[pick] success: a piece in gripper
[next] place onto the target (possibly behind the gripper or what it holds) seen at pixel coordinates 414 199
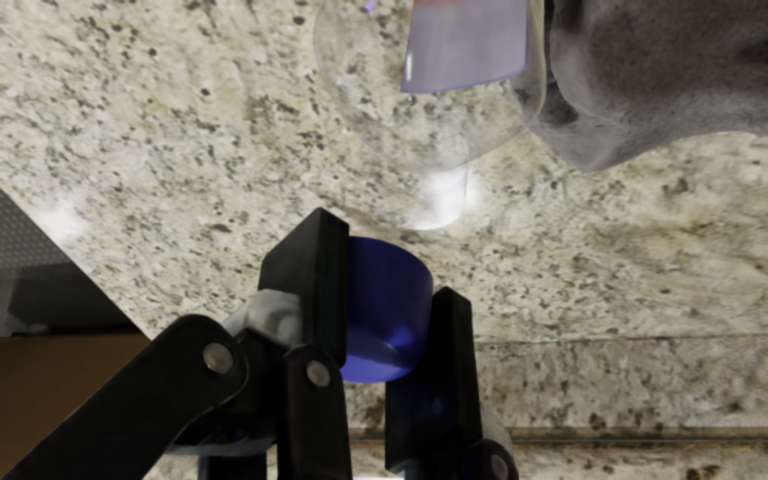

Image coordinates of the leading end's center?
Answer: x=363, y=277

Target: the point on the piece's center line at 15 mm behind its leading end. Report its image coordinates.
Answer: x=353, y=335

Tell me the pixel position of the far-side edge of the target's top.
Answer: x=409, y=229

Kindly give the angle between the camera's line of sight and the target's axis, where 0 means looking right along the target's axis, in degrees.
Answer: 51

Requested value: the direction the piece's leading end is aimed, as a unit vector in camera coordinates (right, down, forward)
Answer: [0.14, -0.80, 0.59]

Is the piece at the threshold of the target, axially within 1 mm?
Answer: No

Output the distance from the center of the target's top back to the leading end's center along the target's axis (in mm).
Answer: 29.6

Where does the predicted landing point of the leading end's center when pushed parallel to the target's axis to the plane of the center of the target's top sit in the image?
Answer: x=380, y=176

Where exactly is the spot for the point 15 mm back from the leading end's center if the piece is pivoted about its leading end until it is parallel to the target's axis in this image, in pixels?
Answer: x=354, y=335

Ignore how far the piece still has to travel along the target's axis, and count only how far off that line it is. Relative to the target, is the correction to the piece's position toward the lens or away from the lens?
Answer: Away from the lens

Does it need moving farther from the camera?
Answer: Yes.

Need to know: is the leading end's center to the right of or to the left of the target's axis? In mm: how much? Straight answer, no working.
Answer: 9.1 mm left

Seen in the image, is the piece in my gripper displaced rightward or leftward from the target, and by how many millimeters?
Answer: Leftward, 9.1 mm
